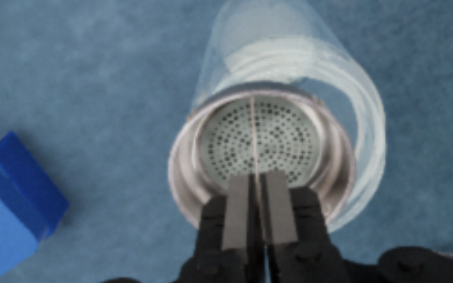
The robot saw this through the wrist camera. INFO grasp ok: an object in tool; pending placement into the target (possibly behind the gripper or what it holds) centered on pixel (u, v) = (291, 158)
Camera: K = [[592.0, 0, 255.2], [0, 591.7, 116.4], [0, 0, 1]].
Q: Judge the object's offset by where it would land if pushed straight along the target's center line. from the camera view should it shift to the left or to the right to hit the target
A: to the right

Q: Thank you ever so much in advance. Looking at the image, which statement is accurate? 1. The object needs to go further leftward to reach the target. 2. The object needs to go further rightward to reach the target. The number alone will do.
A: 2

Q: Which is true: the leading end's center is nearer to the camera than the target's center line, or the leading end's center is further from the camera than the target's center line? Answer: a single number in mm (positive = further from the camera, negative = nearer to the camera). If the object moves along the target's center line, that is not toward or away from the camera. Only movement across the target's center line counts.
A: -6.6

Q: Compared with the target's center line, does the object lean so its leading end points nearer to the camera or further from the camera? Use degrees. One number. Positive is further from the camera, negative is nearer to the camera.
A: -8.4

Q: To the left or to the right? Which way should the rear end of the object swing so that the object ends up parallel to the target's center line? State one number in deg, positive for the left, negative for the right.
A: -1.3

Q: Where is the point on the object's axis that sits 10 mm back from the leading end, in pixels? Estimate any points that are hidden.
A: (261, 166)

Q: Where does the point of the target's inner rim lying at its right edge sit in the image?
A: (375, 144)

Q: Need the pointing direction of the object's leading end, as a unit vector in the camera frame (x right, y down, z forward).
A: [-0.03, -0.45, 0.89]

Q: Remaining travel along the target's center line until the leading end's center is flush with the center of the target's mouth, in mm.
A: 4.4 mm

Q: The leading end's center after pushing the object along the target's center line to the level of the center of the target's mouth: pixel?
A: (259, 143)

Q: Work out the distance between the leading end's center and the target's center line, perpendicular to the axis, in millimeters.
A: 10.9 mm

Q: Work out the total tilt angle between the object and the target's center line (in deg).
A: 8.5°
